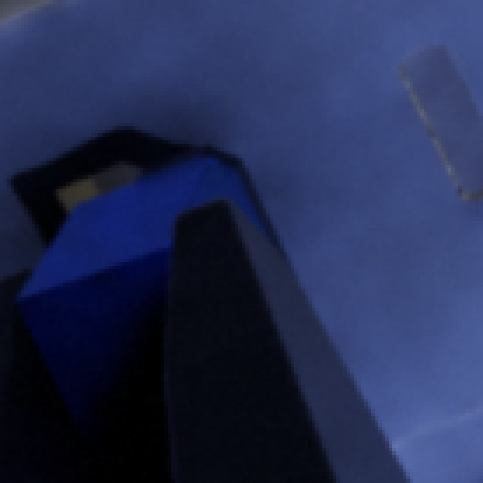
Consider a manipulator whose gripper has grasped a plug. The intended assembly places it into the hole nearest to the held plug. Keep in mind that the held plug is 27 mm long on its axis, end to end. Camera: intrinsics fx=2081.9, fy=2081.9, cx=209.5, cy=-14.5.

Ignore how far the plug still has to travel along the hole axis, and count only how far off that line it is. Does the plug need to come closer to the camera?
No.

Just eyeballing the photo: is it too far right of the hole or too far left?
It's too far right.

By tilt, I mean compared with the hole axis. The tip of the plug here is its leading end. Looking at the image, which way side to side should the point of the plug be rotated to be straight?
Left

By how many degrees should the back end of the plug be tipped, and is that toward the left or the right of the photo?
11°, toward the right.

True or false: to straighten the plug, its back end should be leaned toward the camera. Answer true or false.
false
